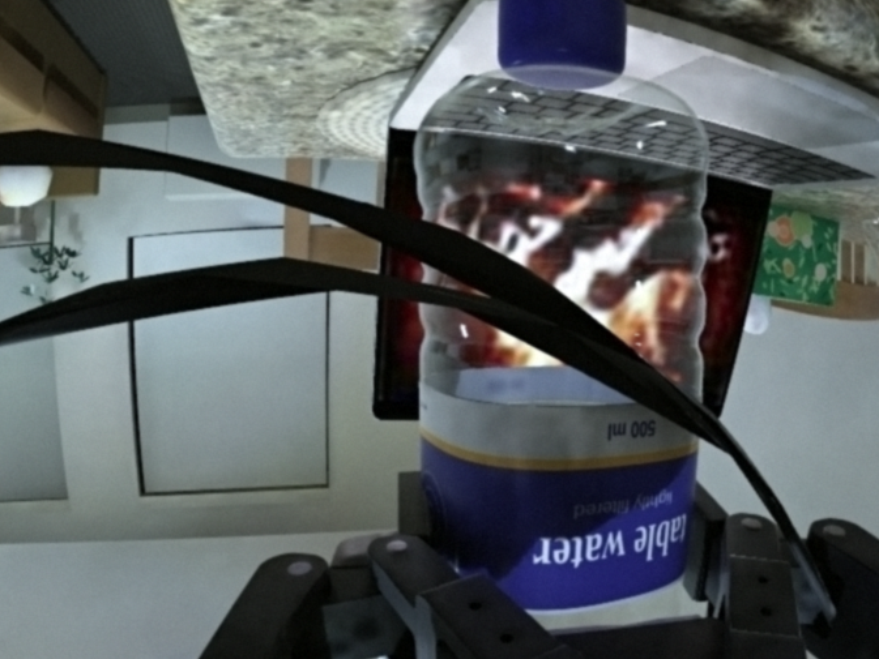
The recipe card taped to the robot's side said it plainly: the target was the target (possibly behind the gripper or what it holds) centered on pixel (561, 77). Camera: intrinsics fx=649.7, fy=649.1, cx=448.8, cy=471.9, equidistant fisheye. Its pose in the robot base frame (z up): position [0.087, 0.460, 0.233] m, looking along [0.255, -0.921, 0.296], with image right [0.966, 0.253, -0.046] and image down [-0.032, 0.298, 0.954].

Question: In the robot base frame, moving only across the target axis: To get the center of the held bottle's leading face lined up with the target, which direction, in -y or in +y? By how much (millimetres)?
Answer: -y, 8 mm

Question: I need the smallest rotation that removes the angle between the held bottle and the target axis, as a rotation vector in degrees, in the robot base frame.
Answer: [2, -3, 0]

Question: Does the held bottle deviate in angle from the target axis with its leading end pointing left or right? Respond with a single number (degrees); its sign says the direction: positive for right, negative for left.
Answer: -3

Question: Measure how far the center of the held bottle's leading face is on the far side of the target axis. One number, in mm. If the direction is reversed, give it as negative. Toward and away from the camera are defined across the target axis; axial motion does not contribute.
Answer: -9

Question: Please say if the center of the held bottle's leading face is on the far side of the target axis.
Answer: no

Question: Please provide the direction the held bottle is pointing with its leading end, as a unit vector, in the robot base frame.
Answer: [-0.05, -0.03, -1.00]

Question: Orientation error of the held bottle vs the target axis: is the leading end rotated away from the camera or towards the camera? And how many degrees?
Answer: away, 1°

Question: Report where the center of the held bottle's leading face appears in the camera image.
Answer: (556, 98)

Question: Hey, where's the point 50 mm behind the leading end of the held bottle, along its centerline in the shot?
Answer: (558, 312)

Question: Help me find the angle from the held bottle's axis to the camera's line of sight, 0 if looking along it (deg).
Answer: 73°

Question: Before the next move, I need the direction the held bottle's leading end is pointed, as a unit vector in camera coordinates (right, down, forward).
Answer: [-0.01, -0.96, -0.28]

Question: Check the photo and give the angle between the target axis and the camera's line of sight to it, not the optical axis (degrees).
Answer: 72°

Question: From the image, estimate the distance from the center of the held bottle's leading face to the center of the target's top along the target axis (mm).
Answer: 8 mm

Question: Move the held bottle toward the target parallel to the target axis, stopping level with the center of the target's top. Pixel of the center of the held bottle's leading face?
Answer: (557, 65)

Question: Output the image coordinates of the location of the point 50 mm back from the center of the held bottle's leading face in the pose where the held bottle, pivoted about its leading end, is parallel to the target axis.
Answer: (545, 311)
